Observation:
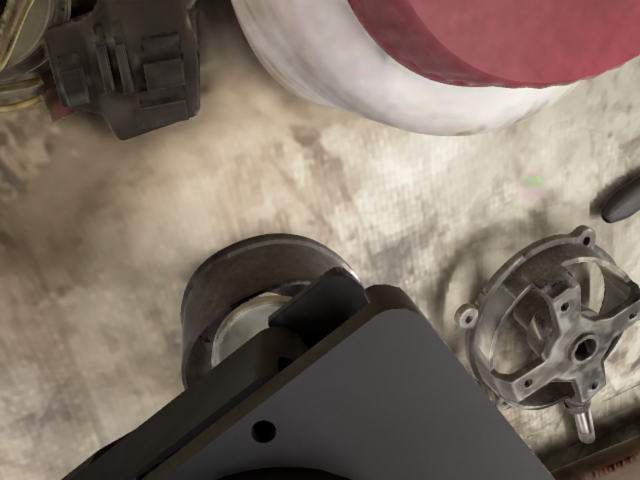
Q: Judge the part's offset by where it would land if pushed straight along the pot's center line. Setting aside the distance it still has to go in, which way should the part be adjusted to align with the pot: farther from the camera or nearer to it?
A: Farther
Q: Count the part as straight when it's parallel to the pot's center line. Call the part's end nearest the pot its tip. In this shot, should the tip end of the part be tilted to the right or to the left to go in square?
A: It should be tilted to the left.
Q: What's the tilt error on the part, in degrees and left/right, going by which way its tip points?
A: 9° right
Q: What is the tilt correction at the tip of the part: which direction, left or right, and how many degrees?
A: Left, 9°
